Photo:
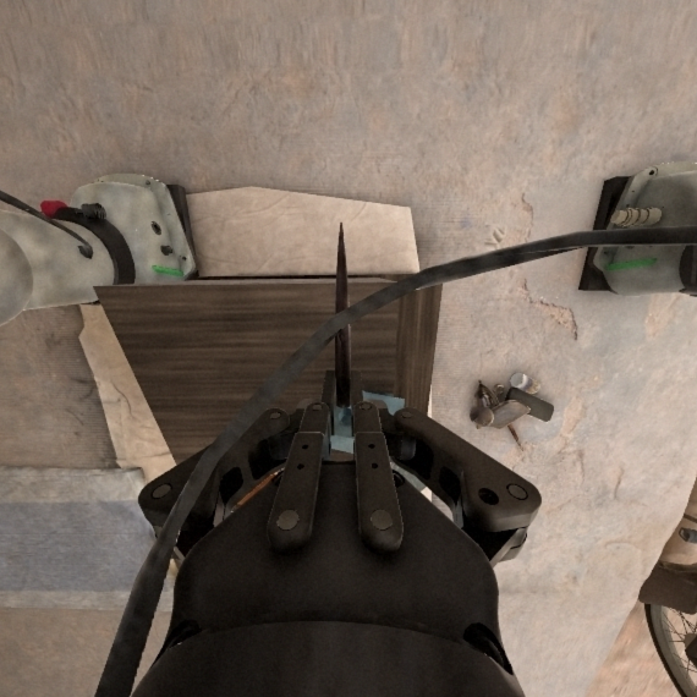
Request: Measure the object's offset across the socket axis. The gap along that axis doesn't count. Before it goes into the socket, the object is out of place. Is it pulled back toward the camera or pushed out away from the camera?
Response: Pulled back
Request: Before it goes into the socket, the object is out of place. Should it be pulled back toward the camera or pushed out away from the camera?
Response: Pushed out
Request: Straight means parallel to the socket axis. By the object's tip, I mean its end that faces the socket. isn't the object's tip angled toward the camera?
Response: yes
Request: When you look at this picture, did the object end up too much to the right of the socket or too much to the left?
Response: left
